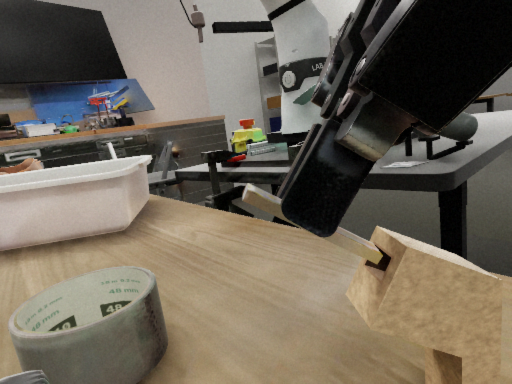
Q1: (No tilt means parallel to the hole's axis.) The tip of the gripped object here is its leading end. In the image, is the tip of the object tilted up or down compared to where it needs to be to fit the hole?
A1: down

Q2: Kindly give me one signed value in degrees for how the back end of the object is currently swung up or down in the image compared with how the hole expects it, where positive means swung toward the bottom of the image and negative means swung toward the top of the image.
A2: -5.9°

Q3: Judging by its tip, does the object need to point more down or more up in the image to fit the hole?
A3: up

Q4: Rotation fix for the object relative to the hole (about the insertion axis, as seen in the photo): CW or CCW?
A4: CCW

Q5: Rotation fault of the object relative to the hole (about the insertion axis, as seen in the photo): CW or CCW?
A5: CW

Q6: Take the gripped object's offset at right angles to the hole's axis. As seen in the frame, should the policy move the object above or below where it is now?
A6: Below

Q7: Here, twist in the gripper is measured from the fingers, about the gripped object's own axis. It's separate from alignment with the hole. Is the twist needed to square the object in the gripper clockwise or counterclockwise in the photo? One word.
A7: counterclockwise

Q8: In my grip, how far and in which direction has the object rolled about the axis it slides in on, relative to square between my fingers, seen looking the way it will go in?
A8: 7.6° clockwise

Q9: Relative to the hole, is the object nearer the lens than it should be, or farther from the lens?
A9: Nearer

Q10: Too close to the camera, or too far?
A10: Too close.

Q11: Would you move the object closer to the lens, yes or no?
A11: No
